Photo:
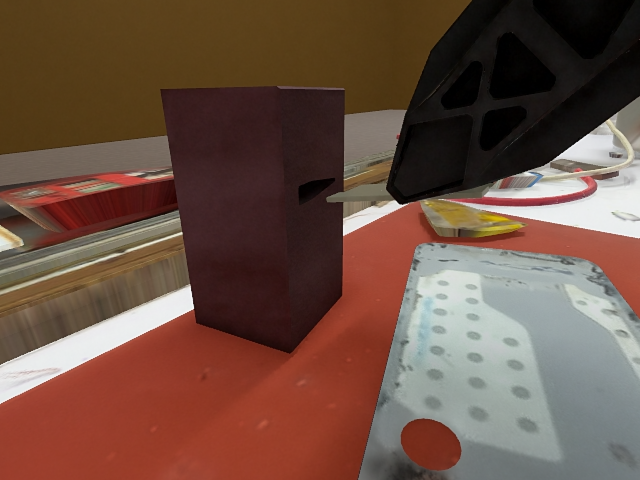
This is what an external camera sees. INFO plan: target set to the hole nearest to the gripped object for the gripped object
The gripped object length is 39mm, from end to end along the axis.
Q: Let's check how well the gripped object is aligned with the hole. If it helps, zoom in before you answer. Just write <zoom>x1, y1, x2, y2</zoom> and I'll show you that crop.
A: <zoom>250, 30, 560, 340</zoom>
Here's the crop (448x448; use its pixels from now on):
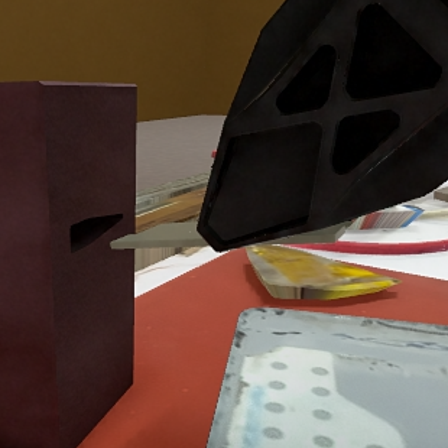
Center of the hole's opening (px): (99, 226)
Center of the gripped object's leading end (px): (137, 234)
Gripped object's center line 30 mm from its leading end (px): (291, 227)
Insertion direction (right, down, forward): [-0.89, -0.15, 0.42]
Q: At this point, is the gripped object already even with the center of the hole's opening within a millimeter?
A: No
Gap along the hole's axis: 7.8 mm
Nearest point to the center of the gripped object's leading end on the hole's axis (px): (134, 230)
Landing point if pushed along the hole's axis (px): (102, 230)
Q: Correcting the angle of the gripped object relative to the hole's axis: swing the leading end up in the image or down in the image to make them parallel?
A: Up
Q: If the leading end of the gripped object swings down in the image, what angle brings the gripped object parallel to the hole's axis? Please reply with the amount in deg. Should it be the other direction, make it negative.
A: -7
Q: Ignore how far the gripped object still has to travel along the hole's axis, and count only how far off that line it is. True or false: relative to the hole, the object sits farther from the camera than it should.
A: True
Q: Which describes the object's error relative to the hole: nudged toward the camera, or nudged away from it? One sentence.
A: It's nudged away from the camera.
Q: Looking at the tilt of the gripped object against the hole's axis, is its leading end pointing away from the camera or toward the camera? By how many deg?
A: Away, 10°
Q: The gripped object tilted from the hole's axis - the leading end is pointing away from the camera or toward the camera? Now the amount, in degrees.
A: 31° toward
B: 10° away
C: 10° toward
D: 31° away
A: B
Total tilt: 13°
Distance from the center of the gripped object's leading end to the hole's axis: 1.7 mm
